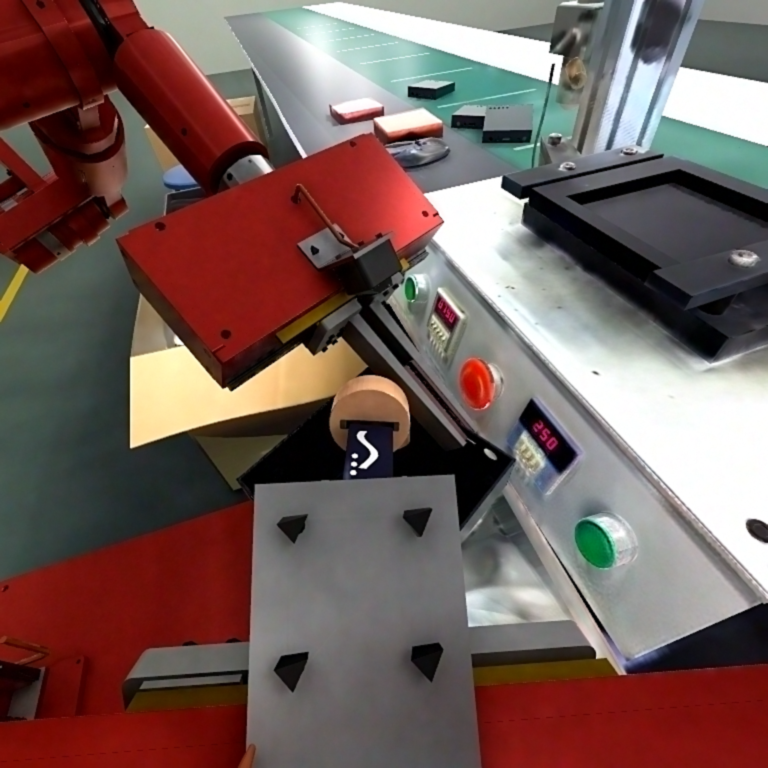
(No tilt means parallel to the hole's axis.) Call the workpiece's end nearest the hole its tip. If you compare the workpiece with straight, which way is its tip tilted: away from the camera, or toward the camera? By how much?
Toward the camera, 13.2 degrees

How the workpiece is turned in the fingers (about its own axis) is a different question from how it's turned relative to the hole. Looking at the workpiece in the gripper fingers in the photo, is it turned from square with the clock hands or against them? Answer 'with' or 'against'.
with

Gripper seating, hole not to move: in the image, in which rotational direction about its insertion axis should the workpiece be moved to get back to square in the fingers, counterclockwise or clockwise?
Counterclockwise

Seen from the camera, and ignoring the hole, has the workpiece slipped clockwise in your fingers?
Yes

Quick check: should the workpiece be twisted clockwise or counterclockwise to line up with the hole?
counterclockwise

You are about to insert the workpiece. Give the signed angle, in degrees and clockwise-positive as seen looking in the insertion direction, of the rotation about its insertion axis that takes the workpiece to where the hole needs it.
-4.1°

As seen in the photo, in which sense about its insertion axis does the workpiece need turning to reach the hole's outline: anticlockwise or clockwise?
anticlockwise

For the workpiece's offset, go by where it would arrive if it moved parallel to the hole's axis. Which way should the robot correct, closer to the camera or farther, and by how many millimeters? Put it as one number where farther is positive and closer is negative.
+2 mm

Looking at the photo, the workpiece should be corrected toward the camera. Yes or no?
No
